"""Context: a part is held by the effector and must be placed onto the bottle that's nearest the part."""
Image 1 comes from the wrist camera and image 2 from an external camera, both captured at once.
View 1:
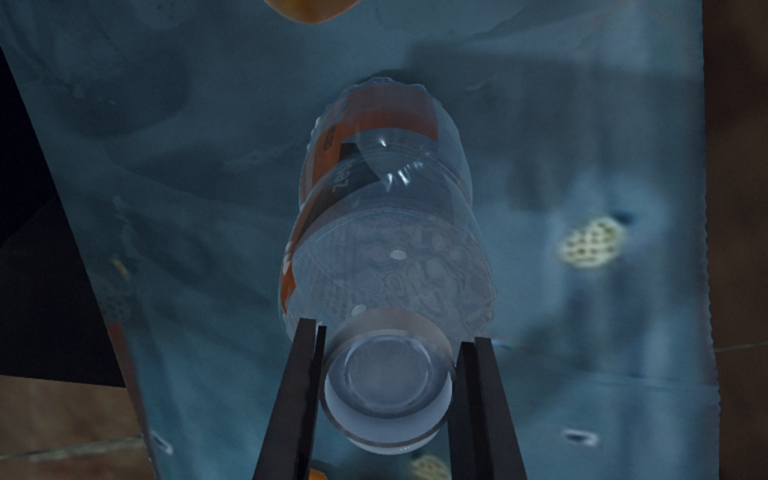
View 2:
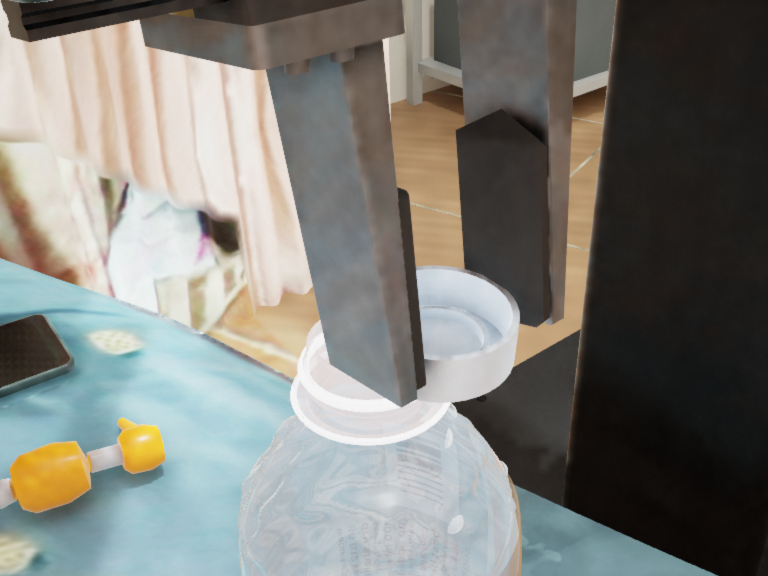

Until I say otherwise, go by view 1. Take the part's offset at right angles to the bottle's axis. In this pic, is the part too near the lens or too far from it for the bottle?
Too near
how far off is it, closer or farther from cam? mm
closer, 20.3 mm
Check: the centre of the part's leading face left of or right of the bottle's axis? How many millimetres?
left, 0.5 mm
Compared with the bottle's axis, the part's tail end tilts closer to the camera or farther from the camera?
closer
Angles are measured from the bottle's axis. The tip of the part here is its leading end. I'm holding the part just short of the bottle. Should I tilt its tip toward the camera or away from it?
Toward the camera.
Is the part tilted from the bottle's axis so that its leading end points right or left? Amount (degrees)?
0 degrees
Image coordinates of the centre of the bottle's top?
(390, 413)
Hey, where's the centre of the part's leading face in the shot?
(387, 364)
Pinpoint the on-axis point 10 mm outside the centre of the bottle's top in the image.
(390, 437)
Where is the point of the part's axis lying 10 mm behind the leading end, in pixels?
(388, 385)
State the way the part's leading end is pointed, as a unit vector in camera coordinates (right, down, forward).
[0.00, -0.37, 0.93]
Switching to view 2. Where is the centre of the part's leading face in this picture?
(436, 353)
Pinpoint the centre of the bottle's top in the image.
(369, 339)
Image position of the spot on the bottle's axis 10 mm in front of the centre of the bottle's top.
(367, 304)
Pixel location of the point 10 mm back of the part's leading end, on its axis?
(438, 317)
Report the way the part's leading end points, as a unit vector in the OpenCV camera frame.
[-0.02, 0.82, 0.57]
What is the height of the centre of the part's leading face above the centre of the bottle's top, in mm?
5.3 mm
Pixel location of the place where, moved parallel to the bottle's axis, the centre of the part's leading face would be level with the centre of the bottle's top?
(436, 372)
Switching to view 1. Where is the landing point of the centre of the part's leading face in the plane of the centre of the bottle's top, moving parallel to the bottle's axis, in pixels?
(387, 352)
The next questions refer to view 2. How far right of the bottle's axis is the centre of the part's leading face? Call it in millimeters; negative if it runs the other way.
15.3
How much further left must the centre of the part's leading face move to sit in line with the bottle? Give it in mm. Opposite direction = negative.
15.3
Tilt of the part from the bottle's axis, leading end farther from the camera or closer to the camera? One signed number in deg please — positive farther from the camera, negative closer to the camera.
3
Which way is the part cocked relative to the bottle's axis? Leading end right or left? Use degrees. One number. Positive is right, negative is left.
-3
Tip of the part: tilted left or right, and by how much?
Left by 3°
